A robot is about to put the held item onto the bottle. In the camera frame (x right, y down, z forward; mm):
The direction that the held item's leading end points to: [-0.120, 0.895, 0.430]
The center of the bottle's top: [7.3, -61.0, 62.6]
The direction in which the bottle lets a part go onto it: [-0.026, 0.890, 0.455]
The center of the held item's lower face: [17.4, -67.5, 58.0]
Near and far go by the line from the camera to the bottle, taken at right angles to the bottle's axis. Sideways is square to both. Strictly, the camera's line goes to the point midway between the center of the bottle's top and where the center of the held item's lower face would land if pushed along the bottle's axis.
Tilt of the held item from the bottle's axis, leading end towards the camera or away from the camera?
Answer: towards
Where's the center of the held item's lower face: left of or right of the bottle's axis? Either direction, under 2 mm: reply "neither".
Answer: right
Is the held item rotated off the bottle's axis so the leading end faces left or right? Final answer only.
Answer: left
